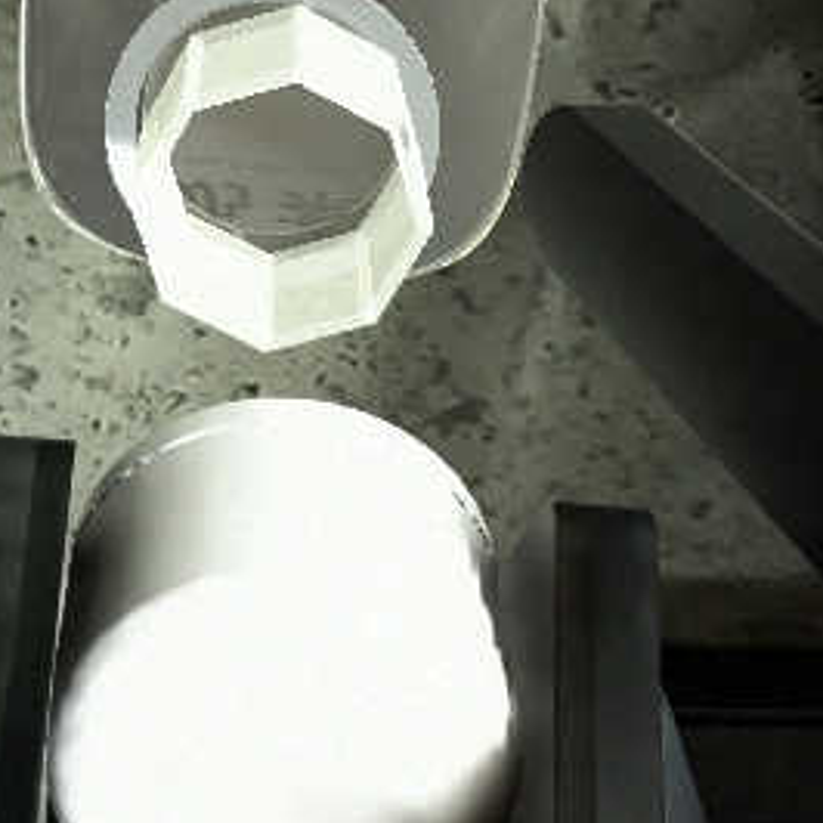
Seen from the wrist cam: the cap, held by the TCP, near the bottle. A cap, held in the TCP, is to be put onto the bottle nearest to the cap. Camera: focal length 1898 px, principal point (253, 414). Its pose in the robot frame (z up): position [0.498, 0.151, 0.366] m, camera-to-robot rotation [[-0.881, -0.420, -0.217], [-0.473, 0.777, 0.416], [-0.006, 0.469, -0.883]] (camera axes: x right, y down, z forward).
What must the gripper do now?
Shift the cap 14.6 mm toward the viewer. Then guide it straight on.
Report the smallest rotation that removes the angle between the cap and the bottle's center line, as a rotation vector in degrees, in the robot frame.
[1, 0, 0]
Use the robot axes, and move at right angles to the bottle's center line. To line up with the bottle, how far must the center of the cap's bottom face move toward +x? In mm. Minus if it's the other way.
6.8
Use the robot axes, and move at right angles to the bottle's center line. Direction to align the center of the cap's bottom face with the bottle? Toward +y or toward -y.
-y
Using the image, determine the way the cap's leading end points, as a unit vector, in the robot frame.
[0.00, -0.01, -1.00]
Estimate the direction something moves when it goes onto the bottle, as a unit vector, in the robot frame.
[0.00, 0.00, -1.00]
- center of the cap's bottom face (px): (283, 581)
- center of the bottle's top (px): (282, 215)
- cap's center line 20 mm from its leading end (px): (284, 755)
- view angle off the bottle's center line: 22.0 degrees
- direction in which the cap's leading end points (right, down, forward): [0.01, -0.48, 0.88]
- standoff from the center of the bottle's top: 35.2 mm
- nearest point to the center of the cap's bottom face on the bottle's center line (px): (286, 405)
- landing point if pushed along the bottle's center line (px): (280, 366)
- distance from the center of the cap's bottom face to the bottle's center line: 14.6 mm
